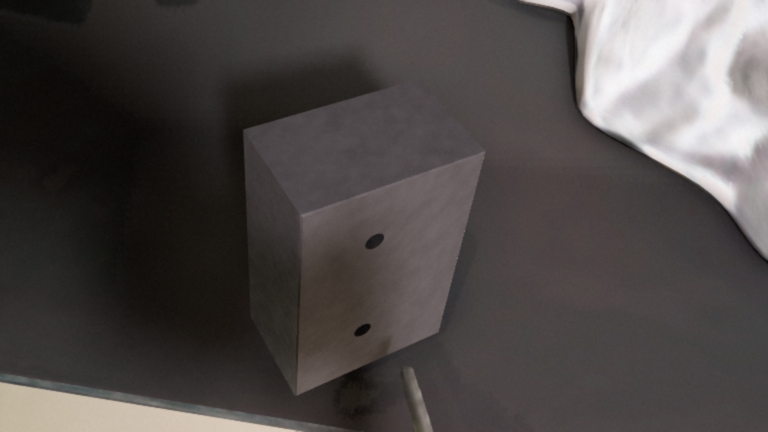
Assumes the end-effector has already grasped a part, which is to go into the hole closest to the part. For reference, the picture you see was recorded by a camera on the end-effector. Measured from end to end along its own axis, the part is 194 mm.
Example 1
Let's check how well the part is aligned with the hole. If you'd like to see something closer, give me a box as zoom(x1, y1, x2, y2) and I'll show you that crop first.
zoom(330, 270, 490, 430)
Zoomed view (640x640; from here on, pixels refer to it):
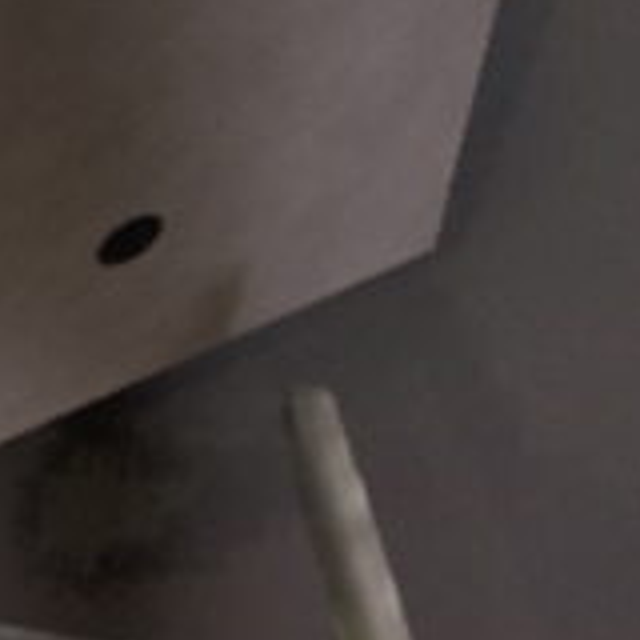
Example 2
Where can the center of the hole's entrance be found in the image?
(130, 240)
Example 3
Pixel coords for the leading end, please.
(302, 399)
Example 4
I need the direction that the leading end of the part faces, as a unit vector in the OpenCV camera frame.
[-0.18, -0.51, 0.84]
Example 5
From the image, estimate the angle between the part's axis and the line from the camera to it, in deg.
44°
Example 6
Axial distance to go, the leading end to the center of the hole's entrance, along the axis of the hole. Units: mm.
18.2 mm
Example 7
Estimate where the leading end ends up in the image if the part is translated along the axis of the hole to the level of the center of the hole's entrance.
(177, 213)
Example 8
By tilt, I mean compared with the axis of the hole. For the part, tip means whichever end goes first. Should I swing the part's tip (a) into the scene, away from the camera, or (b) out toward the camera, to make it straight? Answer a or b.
b
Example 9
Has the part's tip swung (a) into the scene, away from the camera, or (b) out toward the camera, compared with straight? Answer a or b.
a
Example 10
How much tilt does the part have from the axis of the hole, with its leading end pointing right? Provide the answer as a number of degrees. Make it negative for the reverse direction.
12
